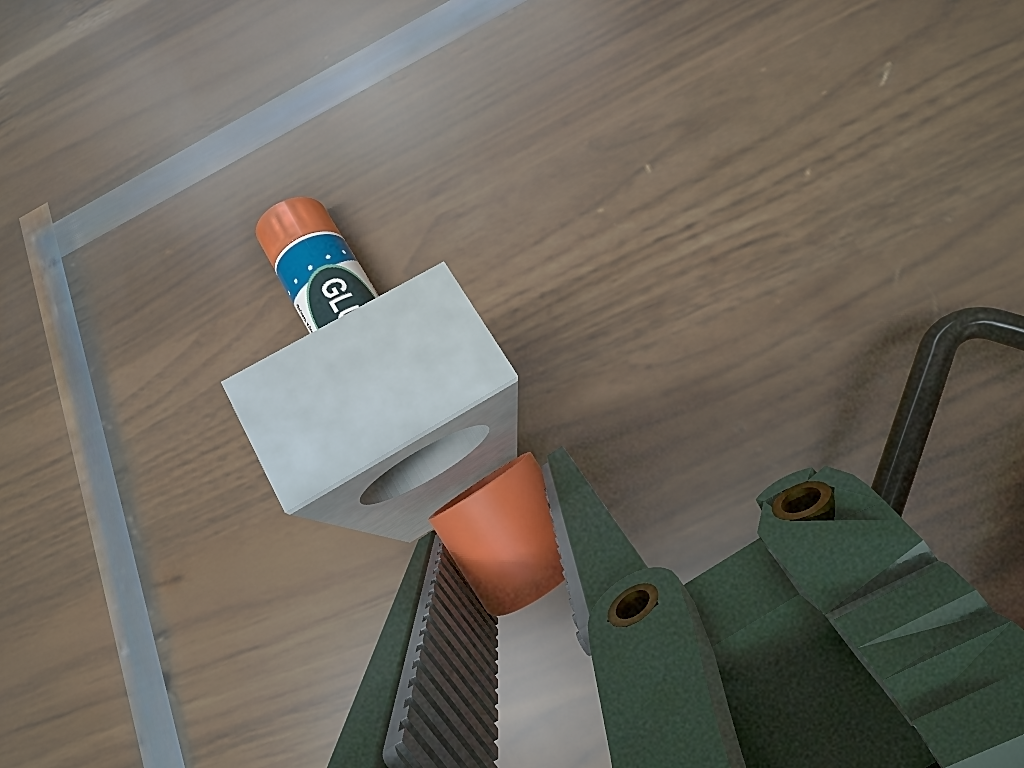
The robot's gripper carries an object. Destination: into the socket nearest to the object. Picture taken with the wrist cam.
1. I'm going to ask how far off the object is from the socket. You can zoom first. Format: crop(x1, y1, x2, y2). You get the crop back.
crop(280, 330, 620, 670)
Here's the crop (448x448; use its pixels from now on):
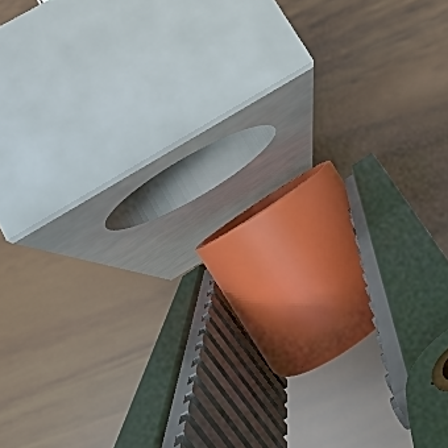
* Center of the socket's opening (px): (193, 178)
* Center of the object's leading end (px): (263, 203)
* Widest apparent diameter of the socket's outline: 195 px
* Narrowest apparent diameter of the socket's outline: 41 px
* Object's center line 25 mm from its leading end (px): (342, 328)
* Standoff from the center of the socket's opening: 5.4 mm
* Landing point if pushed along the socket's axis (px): (247, 176)
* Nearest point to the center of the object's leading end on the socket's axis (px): (211, 210)
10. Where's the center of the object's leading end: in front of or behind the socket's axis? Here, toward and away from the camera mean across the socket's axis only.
Behind
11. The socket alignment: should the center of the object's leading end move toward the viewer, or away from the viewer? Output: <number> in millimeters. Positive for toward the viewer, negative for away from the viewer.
+21.1
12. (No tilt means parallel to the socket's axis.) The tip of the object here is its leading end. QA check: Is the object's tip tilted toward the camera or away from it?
The tip is tilted 11.6° toward the camera.
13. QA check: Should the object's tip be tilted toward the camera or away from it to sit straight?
The tip should be tilted 11.6° away from the camera.
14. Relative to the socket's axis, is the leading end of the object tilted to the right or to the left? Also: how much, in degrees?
Left, 2.1 degrees
